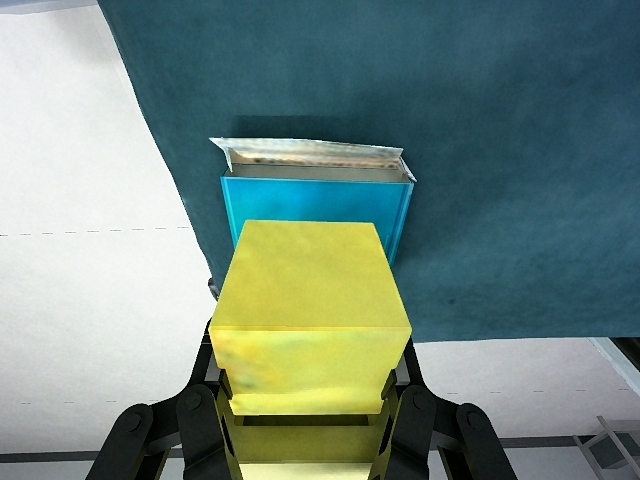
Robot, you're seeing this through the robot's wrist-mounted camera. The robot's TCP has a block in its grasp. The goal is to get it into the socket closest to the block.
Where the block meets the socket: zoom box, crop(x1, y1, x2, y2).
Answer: crop(130, 200, 400, 470)
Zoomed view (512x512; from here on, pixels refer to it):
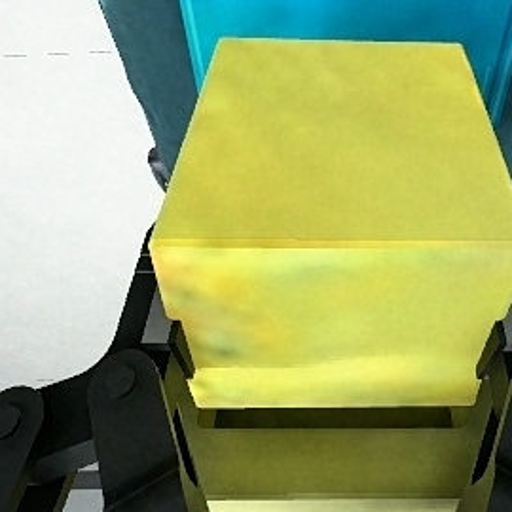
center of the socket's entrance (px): (337, 299)
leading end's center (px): (337, 286)
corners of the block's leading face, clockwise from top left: (239, 197), (436, 200), (474, 408), (195, 410)
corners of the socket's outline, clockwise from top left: (240, 206), (436, 209), (471, 428), (195, 428)
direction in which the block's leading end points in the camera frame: [-0.05, 0.81, 0.59]
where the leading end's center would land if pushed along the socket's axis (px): (337, 298)
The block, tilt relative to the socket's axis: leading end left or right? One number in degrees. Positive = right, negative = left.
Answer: 0
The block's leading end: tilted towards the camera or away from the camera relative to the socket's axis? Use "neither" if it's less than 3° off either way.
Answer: neither
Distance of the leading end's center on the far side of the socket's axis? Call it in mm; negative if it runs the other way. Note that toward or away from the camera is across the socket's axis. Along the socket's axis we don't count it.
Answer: +0.4
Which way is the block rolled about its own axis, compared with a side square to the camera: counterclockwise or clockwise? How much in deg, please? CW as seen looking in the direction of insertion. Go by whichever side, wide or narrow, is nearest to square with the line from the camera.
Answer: counterclockwise, 2°
